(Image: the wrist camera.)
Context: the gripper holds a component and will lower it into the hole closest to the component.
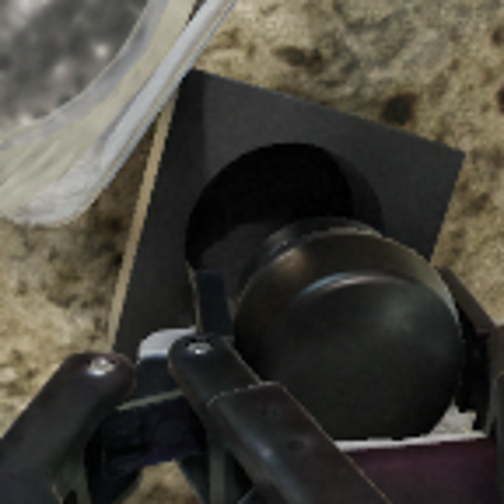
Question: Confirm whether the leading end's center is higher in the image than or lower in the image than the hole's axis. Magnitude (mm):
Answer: Lower, 15 mm
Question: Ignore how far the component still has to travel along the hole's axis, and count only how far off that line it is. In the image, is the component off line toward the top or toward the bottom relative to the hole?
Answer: Toward the bottom
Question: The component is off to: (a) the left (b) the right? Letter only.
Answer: b
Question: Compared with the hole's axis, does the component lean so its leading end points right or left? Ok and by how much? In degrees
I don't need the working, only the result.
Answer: Right, 6°
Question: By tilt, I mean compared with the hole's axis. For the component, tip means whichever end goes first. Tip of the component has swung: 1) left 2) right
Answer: 2
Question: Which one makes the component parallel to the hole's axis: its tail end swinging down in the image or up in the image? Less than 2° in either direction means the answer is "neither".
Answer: neither
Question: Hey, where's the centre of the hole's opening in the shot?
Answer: (288, 245)
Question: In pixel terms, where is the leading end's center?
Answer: (323, 302)
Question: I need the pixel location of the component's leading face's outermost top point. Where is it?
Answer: (326, 216)
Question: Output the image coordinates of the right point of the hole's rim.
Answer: (385, 241)
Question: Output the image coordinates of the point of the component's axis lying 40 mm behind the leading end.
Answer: (356, 369)
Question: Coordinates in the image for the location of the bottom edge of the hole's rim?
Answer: (285, 340)
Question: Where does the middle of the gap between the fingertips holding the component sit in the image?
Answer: (323, 299)
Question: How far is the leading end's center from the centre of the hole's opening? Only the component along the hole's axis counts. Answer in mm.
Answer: Unclear from this far: roughly 0 to 18 mm. A closer look would help.
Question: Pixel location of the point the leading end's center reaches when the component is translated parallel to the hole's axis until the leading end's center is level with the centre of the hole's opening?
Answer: (320, 298)
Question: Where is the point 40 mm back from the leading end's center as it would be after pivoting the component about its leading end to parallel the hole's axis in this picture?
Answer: (374, 370)
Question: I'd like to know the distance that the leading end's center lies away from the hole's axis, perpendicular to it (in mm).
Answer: 18 mm
